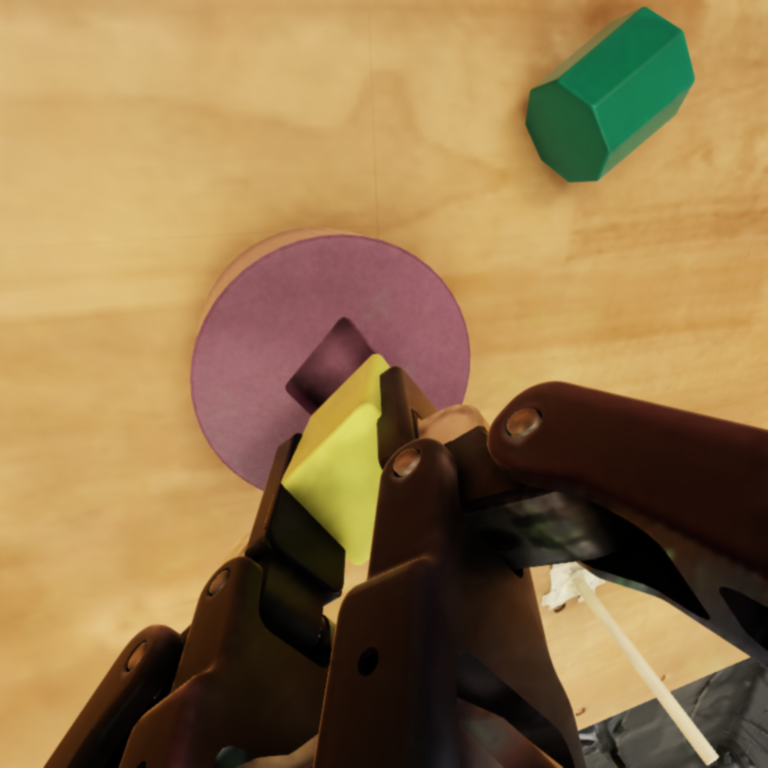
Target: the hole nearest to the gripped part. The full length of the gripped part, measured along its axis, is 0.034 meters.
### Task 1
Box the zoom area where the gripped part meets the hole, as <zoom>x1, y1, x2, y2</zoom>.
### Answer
<zoom>170, 260, 510, 600</zoom>
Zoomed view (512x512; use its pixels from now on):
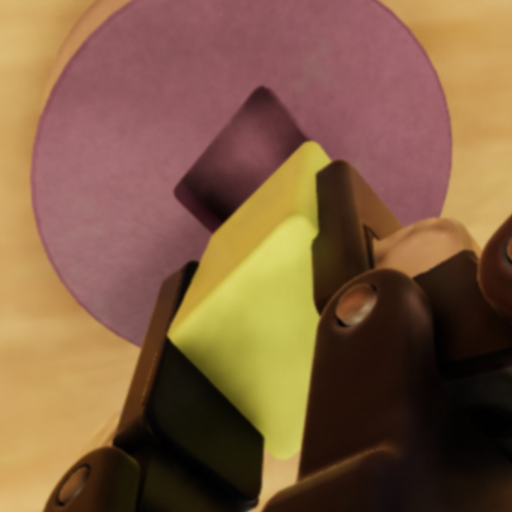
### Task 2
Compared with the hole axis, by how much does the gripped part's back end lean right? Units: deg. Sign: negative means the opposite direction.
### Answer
-21
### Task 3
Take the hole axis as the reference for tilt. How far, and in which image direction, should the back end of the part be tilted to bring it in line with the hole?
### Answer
21° to the right
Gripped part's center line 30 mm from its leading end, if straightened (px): [361, 330]
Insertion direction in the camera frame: [-0.31, -0.36, 0.88]
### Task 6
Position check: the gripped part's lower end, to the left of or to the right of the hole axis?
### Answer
Right
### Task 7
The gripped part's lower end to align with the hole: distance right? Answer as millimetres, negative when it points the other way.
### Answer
-2.9
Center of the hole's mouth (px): [261, 185]
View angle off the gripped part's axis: 26 degrees
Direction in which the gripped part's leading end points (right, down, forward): [0.06, -0.35, 0.93]
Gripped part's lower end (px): [305, 244]
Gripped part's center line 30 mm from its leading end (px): [289, 331]
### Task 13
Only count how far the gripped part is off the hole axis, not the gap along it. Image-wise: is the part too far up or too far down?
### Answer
Too far down
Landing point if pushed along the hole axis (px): [275, 199]
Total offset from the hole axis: 4.6 mm
